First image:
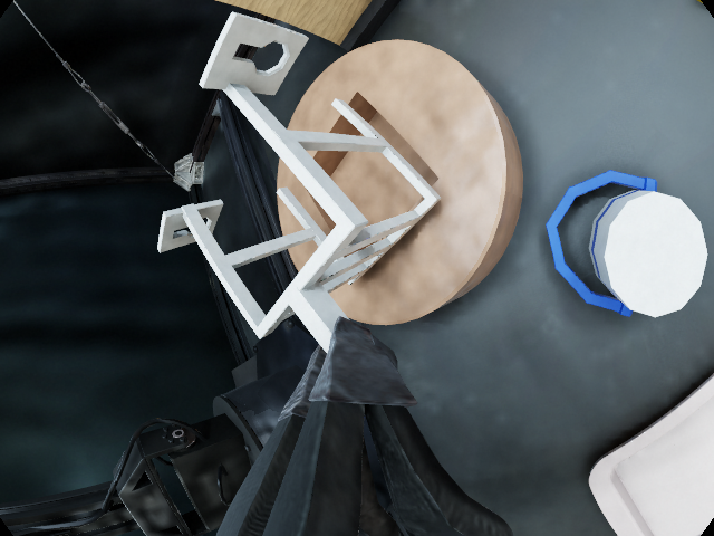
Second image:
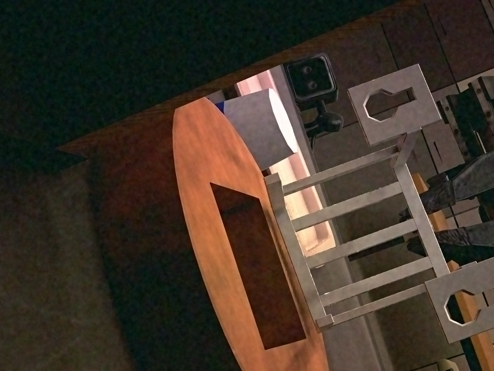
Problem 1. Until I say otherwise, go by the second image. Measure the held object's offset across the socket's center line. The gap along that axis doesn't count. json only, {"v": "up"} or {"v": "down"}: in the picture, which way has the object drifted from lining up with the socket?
{"v": "down"}
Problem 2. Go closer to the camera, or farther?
Closer.
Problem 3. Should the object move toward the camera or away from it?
toward
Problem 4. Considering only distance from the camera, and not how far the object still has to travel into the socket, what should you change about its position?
Move it closer to the camera
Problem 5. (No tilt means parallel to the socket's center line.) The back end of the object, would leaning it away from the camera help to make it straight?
No
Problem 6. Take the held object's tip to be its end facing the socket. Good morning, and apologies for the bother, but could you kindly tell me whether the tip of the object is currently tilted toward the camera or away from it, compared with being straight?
Toward
